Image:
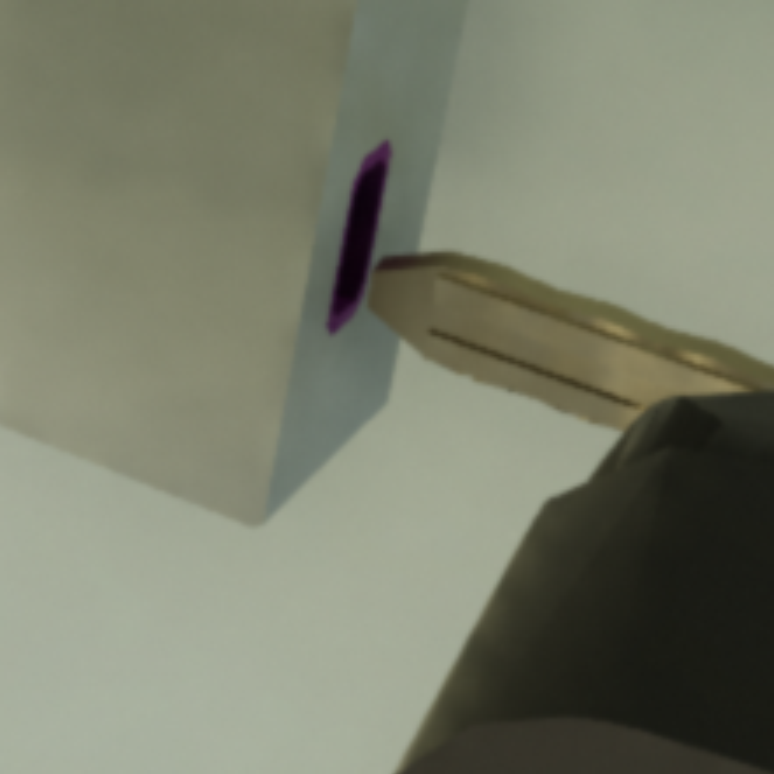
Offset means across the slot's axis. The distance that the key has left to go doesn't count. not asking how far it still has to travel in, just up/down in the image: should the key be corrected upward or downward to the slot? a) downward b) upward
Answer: b

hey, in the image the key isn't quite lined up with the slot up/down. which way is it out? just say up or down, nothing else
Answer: down

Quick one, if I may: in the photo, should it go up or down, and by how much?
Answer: Up, 2.1 mm

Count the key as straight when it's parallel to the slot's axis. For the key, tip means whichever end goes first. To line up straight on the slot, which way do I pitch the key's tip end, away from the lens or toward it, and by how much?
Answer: Away from the lens, 4°

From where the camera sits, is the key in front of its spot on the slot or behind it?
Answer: behind

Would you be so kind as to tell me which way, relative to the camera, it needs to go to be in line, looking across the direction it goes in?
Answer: Toward the camera

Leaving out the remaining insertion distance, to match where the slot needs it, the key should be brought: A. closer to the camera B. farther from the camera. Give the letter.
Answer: A
